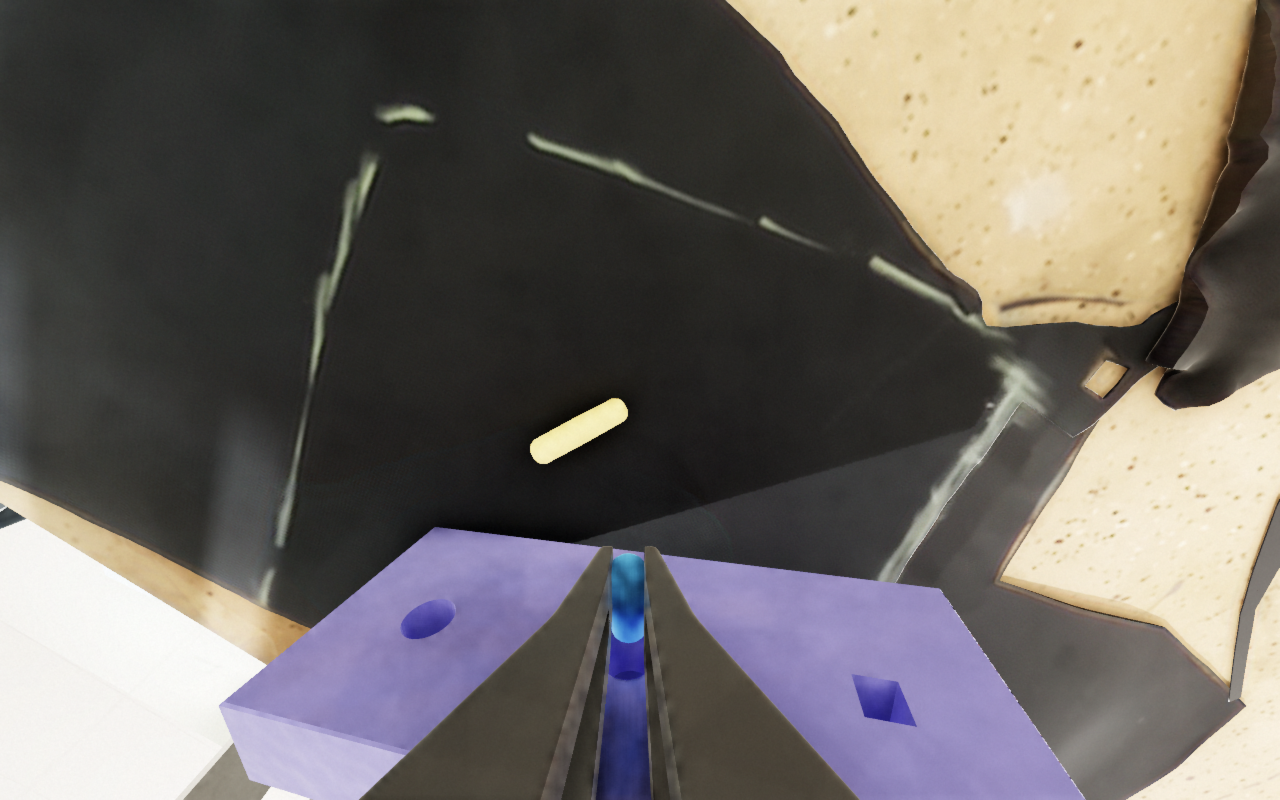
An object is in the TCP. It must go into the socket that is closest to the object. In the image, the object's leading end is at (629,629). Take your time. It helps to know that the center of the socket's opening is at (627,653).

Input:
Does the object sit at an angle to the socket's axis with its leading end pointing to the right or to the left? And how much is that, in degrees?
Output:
0°

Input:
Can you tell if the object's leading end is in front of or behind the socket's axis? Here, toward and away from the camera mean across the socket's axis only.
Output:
behind

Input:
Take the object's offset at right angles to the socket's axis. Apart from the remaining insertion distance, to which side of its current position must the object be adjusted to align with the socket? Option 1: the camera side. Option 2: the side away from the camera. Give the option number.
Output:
1

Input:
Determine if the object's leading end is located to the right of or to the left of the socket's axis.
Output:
right

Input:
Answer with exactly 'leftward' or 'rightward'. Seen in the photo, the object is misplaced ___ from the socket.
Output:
rightward

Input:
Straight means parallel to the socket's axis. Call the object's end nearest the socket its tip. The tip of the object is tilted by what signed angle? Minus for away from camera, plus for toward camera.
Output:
-9°

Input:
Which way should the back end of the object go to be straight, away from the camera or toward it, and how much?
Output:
Away from the camera, 9 degrees.

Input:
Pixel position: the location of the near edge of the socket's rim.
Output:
(628,680)

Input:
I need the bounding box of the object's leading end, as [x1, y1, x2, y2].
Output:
[612, 614, 646, 646]

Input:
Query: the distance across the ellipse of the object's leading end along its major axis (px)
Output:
34

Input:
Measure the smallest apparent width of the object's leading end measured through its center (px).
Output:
32

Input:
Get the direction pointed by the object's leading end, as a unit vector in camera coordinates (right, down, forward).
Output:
[0.01, 0.91, 0.42]

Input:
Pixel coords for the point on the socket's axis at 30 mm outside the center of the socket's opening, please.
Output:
(624,558)

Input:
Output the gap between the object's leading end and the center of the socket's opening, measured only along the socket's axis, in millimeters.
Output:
3.8

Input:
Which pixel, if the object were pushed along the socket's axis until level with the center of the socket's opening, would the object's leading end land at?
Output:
(629,640)
